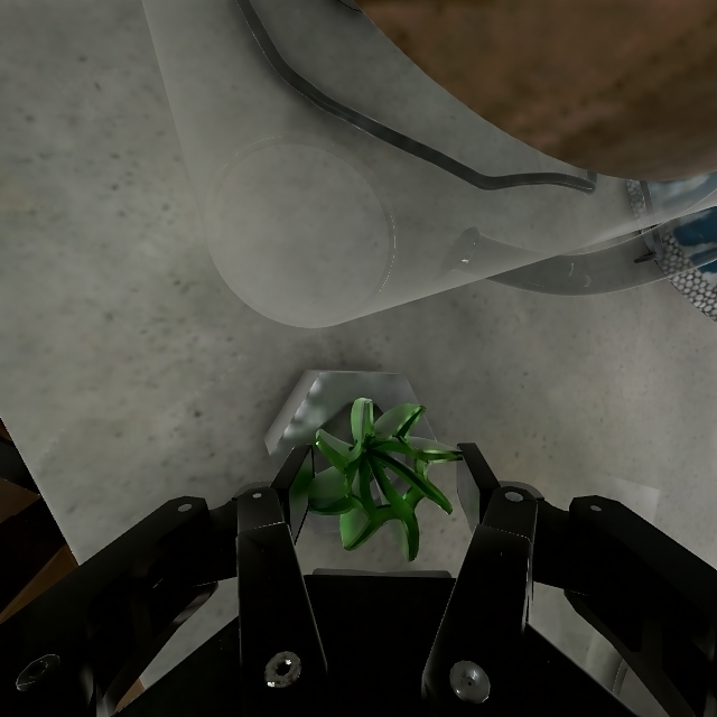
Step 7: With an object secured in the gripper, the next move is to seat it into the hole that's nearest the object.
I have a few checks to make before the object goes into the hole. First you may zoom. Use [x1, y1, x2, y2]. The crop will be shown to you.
[290, 310, 510, 530]
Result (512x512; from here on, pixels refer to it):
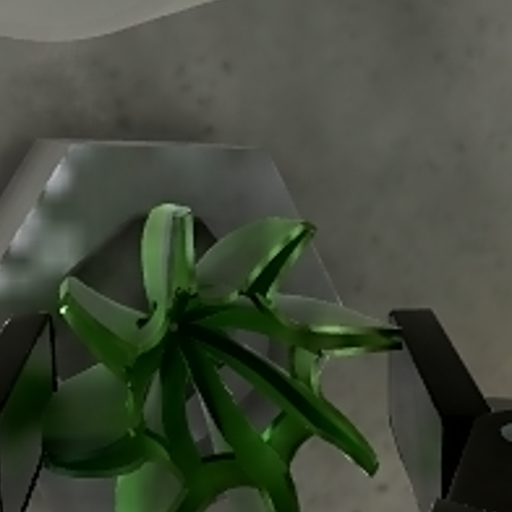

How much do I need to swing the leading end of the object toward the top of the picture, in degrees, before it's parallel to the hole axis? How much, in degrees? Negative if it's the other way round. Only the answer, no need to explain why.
2

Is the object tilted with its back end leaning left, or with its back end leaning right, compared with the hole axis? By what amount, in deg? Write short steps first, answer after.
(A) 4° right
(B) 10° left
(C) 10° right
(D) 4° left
Leading end at (173, 326)
50 mm back along its center line: (231, 396)
If it were straight, that would be at (283, 405)
The difference has a component of 50.3 px left
At about 5.89 px/mm, that's 50.3 / 5.89 = 8.5 mm
Its back end leans asin(8.5 / 50) = 10° that way, so its leading end points right
Answer: B
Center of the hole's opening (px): (167, 328)
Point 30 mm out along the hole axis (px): (223, 369)
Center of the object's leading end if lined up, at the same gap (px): (172, 331)
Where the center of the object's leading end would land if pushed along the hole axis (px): (169, 323)
